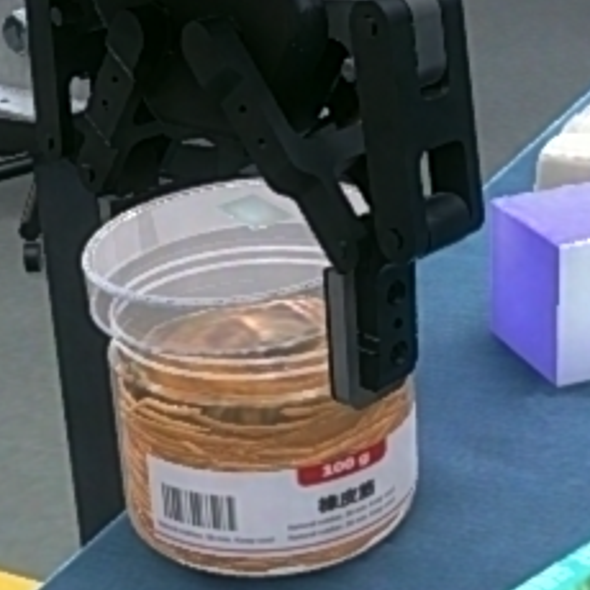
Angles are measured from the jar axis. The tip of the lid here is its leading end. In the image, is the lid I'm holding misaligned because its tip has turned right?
Yes
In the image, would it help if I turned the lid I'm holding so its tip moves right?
No
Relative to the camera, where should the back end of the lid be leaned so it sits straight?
Away from the camera
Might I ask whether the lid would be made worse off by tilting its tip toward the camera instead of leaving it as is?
No
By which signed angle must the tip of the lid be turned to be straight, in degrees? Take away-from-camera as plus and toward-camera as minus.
-2°
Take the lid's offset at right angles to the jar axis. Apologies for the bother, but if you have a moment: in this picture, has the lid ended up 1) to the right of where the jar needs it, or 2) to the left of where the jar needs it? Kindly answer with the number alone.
2
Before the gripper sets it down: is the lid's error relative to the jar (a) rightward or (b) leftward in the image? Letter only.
b
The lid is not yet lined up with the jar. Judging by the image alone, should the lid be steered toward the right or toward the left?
Toward the right
